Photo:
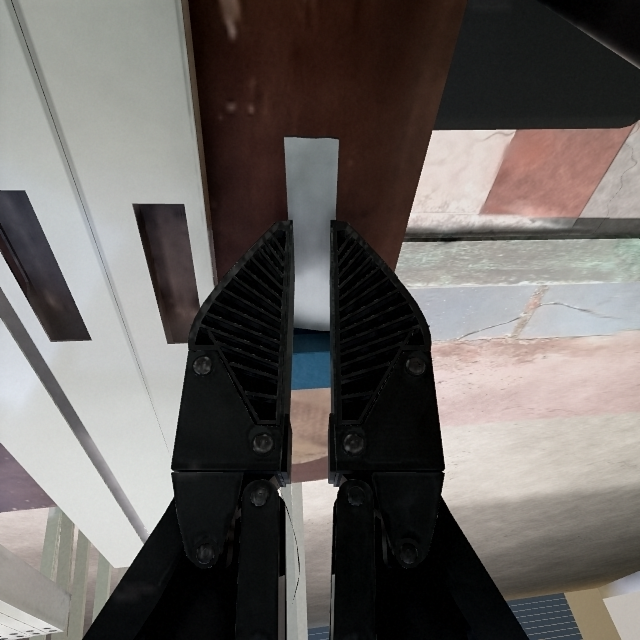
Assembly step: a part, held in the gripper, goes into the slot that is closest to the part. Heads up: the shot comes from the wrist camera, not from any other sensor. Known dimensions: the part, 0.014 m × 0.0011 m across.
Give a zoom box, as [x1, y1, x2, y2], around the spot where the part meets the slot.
[260, 220, 390, 350]
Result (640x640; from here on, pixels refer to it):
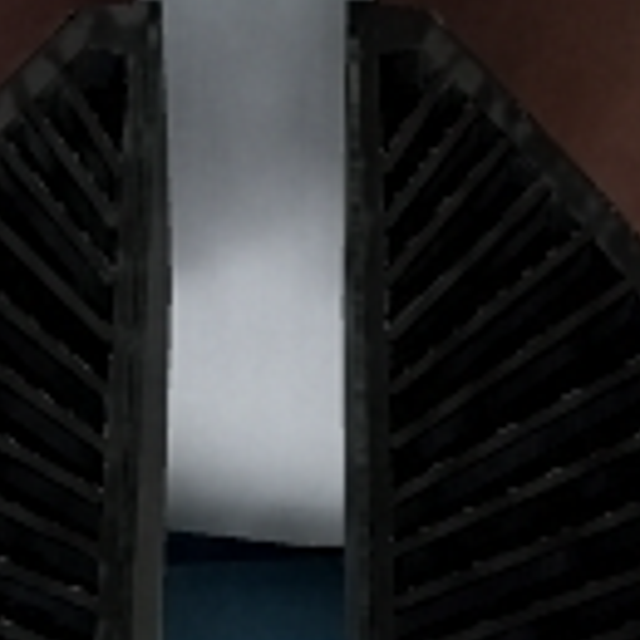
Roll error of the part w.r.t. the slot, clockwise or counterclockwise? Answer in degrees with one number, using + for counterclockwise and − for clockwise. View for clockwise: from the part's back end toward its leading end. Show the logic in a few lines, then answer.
Across its leading end, its midline runs from [167, 528] to [348, 543]
Matched to the slot, that would run from [166, 544] to [347, 527]
So it's rolled about 13° clockwise
Final answer: -13
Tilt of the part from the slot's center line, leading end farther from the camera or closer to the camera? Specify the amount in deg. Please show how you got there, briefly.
Leading end at [257, 535]
30 mm back along its center line: [256, 245]
If it were straight, that would be at [288, 244]
The difference has a component of 3.1 px closer to the camera
At about 10.01 px/mm, that's 3.1 / 10.01 = 0.3 mm
Its back end leans asin(0.3 / 30) = 1° that way, so its leading end points farther from the camera
Final answer: Farther, 1°
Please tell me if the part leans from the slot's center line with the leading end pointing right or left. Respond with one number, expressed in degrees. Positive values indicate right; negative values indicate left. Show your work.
Leading end at [257, 535]
30 mm back along its center line: [256, 245]
If it were straight, that would be at [288, 244]
The difference has a component of 31.4 px left
At about 14.94 px/mm, that's 31.4 / 14.94 = 2.1 mm
Its back end leans asin(2.1 / 30) = 4° that way, so its leading end points right
Final answer: 4
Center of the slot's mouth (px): [255, 548]
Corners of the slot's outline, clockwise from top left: [155, 540], [350, 531], [355, 556], [158, 565]
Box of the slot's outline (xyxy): [155, 531, 355, 565]
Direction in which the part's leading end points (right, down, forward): [-0.01, 0.66, 0.75]
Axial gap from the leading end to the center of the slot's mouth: 2.0 mm
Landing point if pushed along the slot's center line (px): [255, 552]
